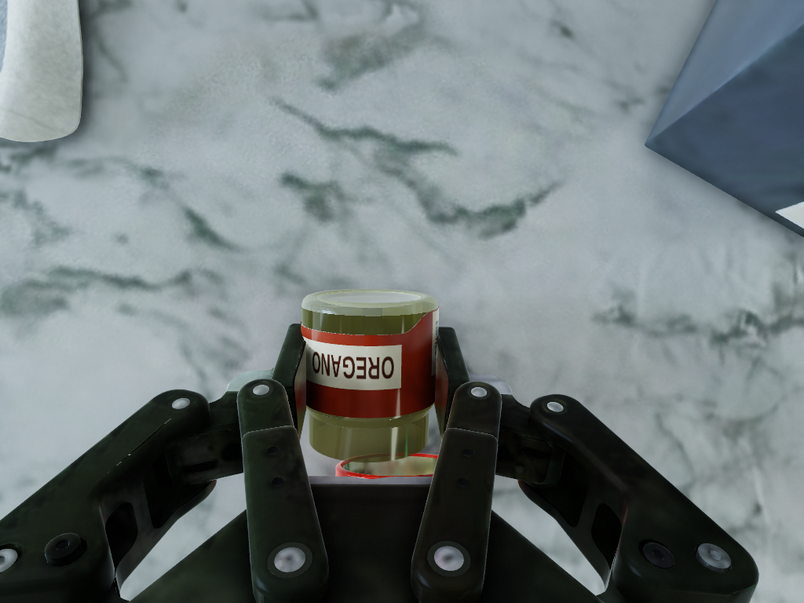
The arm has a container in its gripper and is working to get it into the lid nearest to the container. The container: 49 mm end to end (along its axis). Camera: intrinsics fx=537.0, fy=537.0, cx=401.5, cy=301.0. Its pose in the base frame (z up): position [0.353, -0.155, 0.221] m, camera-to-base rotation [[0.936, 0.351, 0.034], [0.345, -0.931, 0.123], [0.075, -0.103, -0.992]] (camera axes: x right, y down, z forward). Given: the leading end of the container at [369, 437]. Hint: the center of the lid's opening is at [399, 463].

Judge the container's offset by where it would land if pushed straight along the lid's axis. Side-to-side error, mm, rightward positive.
-10.2 mm
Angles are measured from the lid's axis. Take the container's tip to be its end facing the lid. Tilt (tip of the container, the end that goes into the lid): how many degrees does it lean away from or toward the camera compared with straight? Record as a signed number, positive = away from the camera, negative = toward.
14°
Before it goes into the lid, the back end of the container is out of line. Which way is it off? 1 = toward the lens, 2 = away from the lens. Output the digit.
1
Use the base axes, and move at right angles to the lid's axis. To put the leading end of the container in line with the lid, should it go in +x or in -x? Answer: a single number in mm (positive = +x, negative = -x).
9.7
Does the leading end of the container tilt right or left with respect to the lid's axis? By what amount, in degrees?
1 deg left
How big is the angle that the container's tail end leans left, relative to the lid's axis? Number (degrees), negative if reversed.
-1
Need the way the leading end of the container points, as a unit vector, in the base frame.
[0.34, -0.91, -0.24]
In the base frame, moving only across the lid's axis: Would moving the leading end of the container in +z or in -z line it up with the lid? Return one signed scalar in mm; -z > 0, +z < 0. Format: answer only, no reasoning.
4.9
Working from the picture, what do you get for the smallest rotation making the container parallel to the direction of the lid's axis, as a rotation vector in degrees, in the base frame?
[-13, -5, 0]
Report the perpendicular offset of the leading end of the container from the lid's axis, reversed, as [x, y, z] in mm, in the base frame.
[9.7, 3.7, -4.9]
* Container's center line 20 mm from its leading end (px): [369, 380]
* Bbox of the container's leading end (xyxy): [309, 416, 428, 463]
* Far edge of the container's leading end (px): [370, 416]
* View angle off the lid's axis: 79 deg
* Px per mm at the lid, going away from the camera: 0.6
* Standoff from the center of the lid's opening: 9.9 mm
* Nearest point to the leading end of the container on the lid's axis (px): [398, 434]
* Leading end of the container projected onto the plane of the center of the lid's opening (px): [369, 467]
